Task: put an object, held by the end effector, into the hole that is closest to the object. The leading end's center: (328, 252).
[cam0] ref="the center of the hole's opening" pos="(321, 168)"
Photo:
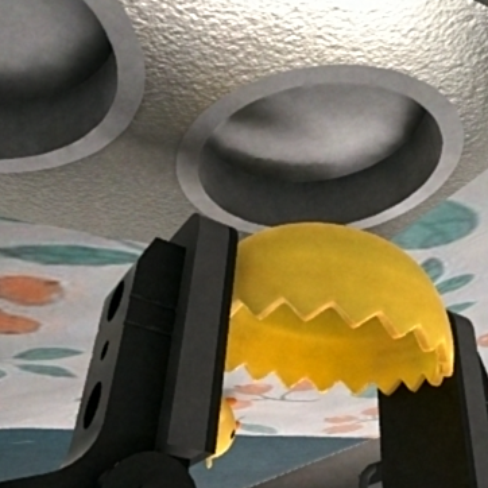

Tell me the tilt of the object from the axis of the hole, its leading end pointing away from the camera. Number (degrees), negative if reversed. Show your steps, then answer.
If it were straight, the object would be seen about 63° from end-on
It's seen about 65° from end-on
Its rear end leans 65 - 63 = 2° further from the camera, so its leading end points nearer to the camera
So: -2

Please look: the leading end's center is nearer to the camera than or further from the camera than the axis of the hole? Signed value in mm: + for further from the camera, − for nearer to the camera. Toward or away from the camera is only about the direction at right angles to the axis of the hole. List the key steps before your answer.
Leading end at (328, 252), hole at (321, 168)
Gap along the axis ≈ 15.6 mm
Pushed straight in, it lands at (318, 183)
Its miss has a component of 15.3 px further from the camera
Scale that way ≈ 2.87 px/mm
Offset = 15.3 / 2.87 = 5.3 mm
So: 5.3

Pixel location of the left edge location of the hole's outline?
(201, 185)

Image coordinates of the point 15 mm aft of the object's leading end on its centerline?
(319, 327)

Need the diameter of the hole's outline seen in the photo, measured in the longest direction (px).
246

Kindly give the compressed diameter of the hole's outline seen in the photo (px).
144

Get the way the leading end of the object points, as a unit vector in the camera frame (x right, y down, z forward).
[0.12, -0.90, 0.43]
